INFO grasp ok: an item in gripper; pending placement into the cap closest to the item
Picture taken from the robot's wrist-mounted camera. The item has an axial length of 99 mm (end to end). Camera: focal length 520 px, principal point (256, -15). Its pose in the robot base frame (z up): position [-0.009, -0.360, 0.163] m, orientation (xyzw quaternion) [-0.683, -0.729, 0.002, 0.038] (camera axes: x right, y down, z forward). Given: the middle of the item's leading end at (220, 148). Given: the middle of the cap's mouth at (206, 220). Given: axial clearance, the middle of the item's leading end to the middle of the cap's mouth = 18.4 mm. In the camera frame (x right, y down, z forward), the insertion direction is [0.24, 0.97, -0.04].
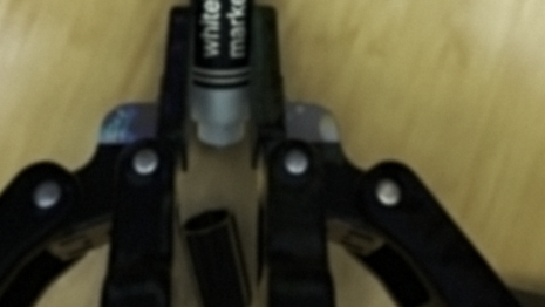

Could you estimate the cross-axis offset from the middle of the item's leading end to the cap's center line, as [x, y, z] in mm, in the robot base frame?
[2.7, -8.4, 0.4]
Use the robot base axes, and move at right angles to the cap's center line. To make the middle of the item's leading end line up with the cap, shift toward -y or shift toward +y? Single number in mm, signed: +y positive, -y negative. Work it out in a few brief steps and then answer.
Move to the right ≈ -8.8 mm, along [-0.30, 0.95, -0.10]
Move away from the viewer ≈ 0.5 mm, along [0.03, -0.10, -0.99]
y: -8.8 × 0.95 + 0.5 × -0.1 = -8.4 mm
=> -8.4
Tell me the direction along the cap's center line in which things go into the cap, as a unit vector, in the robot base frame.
[0.95, 0.30, 0.00]
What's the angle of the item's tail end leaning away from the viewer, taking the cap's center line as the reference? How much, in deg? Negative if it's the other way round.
-13
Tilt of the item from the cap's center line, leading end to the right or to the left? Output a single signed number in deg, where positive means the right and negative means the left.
-13
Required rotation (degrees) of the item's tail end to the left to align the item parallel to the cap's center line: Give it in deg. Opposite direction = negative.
13
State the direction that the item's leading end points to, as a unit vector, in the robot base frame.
[0.98, 0.05, -0.20]
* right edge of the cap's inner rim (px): (228, 213)
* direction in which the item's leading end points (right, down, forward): [-0.02, 0.99, 0.15]
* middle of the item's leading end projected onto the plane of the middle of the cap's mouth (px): (236, 211)
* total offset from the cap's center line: 8.8 mm
